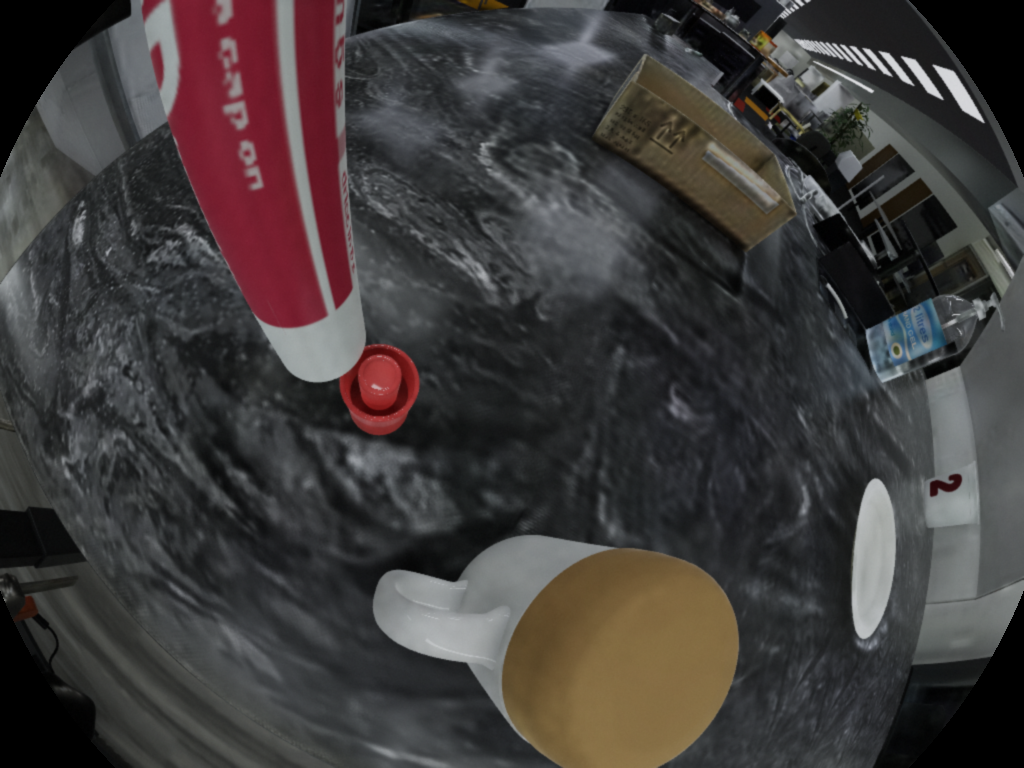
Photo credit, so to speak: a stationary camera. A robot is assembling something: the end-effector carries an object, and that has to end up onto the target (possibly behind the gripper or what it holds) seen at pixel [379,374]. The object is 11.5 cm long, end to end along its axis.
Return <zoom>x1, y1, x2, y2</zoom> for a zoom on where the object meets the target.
<zoom>240, 230, 470, 460</zoom>
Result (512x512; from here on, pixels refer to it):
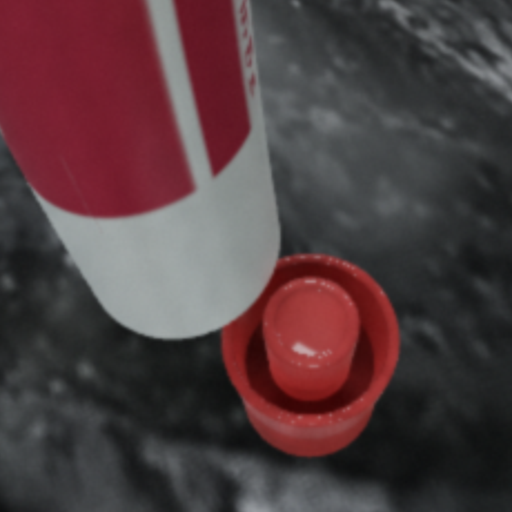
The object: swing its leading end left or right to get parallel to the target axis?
left
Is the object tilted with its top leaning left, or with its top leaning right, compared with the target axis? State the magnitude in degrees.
left, 3.8 degrees
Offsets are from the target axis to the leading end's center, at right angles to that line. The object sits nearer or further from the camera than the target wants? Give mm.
Further, 3.9 mm.
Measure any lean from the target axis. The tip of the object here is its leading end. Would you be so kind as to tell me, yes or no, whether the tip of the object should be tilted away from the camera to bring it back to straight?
Yes
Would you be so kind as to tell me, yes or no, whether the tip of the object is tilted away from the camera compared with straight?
No
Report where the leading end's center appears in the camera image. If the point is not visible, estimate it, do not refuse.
[184, 249]
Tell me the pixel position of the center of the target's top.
[311, 321]
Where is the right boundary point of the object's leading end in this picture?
[280, 232]
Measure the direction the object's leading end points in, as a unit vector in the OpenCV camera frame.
[-0.24, 0.39, 0.89]
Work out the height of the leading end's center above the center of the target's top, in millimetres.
12.1 mm
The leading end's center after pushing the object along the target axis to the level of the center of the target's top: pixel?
[198, 299]
